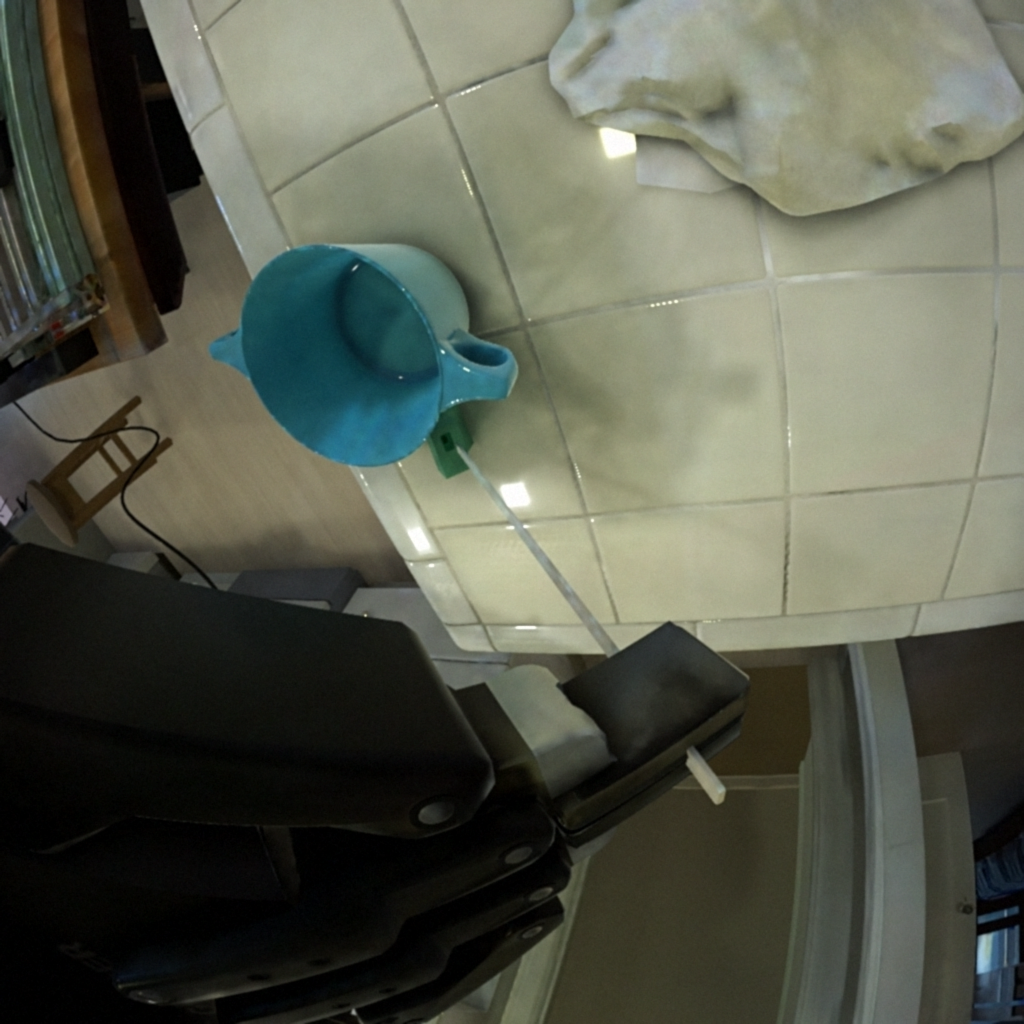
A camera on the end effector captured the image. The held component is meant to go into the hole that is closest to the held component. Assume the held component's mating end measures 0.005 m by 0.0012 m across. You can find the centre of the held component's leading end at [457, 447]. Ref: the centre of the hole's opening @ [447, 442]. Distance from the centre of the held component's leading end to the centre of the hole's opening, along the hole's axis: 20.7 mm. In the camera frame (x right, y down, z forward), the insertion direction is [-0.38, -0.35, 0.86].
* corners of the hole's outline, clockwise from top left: [439, 435], [449, 431], [455, 448], [445, 452]
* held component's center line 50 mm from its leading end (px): [488, 488]
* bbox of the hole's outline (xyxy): [439, 431, 455, 452]
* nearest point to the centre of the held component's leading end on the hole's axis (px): [460, 452]
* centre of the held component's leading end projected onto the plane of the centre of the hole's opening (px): [445, 436]
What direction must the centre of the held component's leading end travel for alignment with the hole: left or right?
right
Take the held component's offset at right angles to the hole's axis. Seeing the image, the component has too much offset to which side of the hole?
The left
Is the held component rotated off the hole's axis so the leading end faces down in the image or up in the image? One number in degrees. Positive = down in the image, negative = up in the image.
-2
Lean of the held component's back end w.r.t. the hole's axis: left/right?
left
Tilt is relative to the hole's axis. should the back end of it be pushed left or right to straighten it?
right
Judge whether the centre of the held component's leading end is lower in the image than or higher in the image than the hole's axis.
higher
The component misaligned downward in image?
No
